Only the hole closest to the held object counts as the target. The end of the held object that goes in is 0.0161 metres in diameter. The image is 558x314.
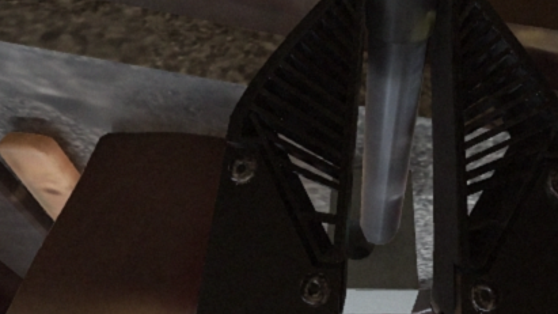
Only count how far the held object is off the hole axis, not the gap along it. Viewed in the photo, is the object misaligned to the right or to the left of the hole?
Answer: Right

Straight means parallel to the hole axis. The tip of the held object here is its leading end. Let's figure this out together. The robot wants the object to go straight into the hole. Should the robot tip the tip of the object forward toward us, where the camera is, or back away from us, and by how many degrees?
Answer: Back away from us, 7 degrees.

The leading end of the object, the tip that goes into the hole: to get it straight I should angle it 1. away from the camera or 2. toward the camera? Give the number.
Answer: 1

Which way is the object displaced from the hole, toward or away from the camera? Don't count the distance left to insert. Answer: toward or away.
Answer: toward
